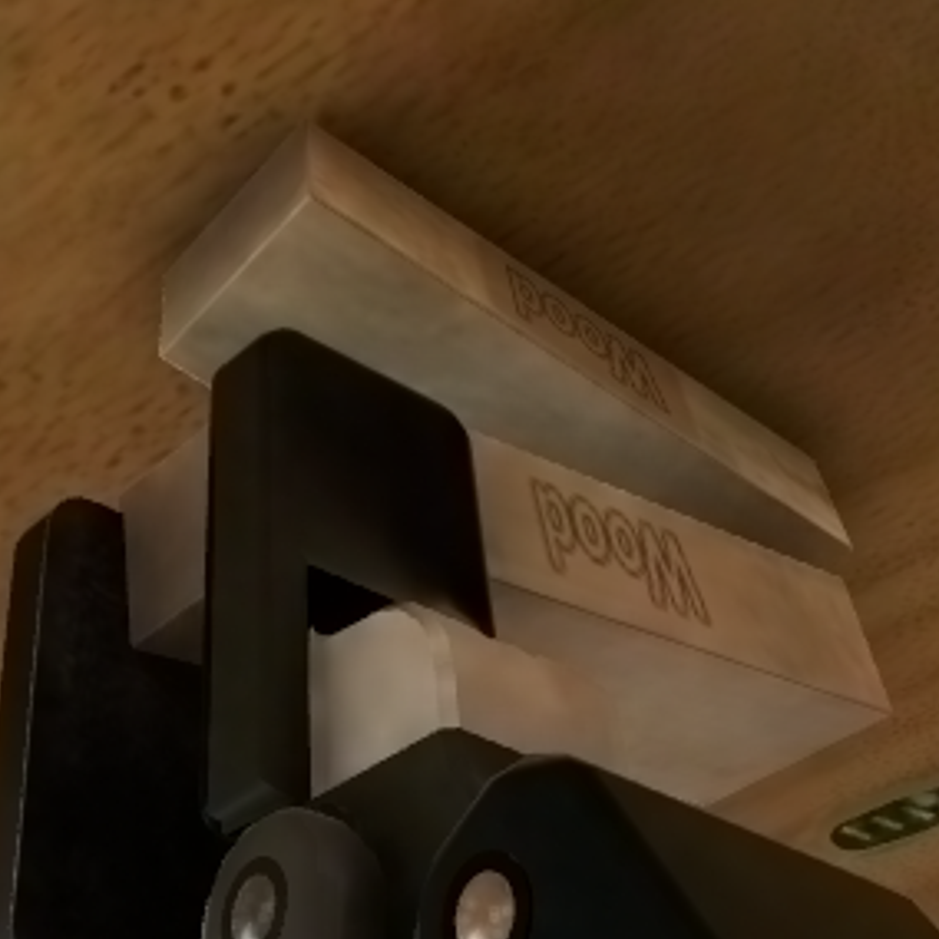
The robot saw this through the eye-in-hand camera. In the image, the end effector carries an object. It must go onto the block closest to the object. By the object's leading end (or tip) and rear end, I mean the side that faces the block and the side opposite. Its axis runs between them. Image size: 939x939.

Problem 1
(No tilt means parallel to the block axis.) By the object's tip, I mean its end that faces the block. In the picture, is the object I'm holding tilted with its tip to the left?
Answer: Yes
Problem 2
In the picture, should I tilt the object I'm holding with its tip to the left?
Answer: No
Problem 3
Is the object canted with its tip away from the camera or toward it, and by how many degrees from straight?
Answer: Tip toward the camera, 18°
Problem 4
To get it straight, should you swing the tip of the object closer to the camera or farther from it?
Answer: farther
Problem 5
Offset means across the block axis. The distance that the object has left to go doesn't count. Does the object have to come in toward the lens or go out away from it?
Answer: out
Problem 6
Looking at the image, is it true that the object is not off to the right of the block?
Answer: Yes
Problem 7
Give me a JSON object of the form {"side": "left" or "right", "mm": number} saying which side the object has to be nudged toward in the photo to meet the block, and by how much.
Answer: {"side": "right", "mm": 2.6}
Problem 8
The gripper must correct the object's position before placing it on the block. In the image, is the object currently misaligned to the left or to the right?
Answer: To the left
